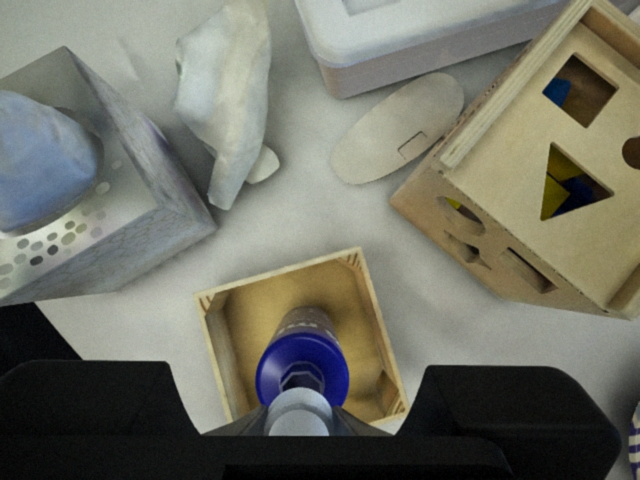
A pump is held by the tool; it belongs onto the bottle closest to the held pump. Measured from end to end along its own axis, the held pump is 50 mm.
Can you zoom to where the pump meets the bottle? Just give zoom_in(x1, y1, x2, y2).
zoom_in(230, 340, 360, 470)
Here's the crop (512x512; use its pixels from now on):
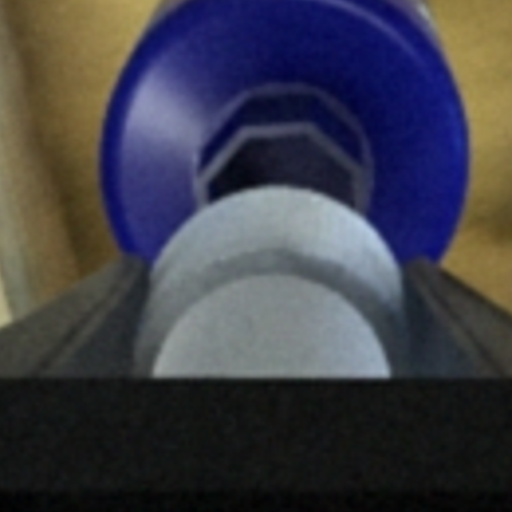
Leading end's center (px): (275, 324)
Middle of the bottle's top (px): (281, 211)
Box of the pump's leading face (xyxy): [139, 186, 409, 465]
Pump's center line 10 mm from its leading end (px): (272, 367)
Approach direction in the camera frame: [-0.03, 0.07, 1.00]
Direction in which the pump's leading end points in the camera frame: [-0.03, 0.08, 1.00]
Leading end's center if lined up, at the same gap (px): (274, 303)
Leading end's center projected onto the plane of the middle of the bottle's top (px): (281, 228)
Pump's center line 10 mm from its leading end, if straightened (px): (272, 368)
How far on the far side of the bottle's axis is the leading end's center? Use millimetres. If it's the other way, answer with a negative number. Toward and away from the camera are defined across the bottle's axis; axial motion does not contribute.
+2.1
